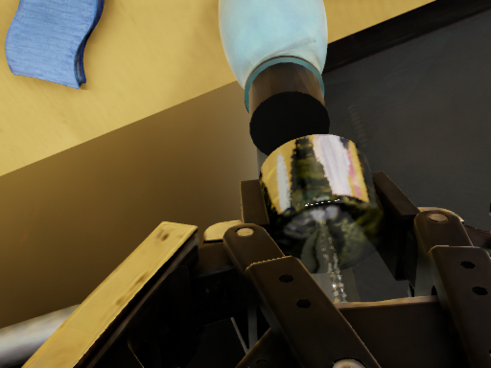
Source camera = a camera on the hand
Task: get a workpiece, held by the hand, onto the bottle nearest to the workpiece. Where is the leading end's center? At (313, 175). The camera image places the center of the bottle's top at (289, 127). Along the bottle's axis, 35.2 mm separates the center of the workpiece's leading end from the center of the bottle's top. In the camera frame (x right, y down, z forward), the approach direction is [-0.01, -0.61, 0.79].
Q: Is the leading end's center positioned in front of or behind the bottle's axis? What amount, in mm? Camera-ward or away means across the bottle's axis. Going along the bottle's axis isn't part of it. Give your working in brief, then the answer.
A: Leading end at (313, 175), bottle at (289, 127)
Gap along the axis ≈ 35.2 mm
Pushed straight on, it lands at (302, 124)
Its miss has a component of 0.5 px toward the viewer
Scale that way ≈ 2.06 px/mm
Offset = 0.5 / 2.06 = 0.2 mm
Answer: 0.2 mm in front

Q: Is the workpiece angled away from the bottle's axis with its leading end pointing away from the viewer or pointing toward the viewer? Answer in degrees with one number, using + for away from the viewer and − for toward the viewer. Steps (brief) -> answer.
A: If it were straight, the workpiece would be seen about 37° from end-on
It's seen about 46° from end-on
Its tail end leans 46 - 37 = 9° away from the viewer, so its leading end points toward the viewer
Answer: -9

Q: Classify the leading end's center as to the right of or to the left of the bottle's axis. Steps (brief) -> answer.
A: Leading end at (313, 175), bottle at (289, 127)
Gap along the axis ≈ 35.2 mm
Pushed straight on, it lands at (302, 124)
Its miss has a component of 13.2 px to the right
Scale that way ≈ 2.42 px/mm
Offset = 13.2 / 2.42 = 5.5 mm
Answer: right
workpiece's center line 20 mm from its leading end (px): (321, 218)
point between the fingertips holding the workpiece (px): (312, 199)
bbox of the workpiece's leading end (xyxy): [259, 133, 368, 210]
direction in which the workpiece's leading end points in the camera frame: [-0.04, -0.72, 0.69]
